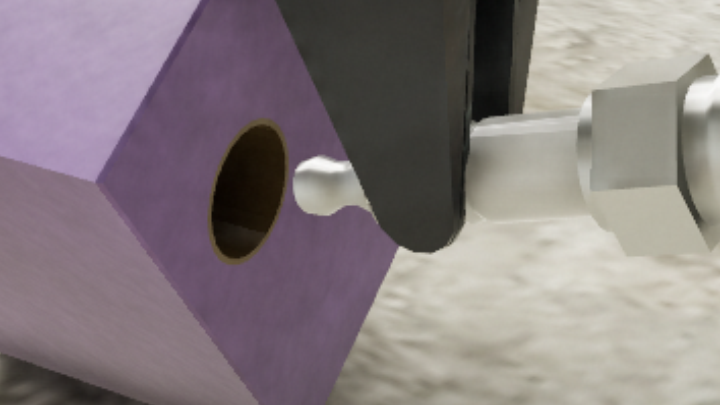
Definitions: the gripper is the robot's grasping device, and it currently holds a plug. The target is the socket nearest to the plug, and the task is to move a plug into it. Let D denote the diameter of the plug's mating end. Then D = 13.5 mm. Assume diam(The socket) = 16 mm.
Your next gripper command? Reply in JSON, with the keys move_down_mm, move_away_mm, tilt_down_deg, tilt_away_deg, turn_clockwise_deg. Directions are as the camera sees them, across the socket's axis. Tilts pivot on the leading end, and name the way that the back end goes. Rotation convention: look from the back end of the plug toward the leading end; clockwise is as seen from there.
{"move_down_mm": 2.2, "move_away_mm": 12.9, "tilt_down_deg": 16, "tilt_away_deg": 9, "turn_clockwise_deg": 0}
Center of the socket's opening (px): (249, 192)
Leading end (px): (308, 186)
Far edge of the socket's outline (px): (281, 199)
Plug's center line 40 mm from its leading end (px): (667, 155)
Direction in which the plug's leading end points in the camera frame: [-0.84, 0.09, 0.53]
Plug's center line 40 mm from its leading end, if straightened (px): (674, 282)
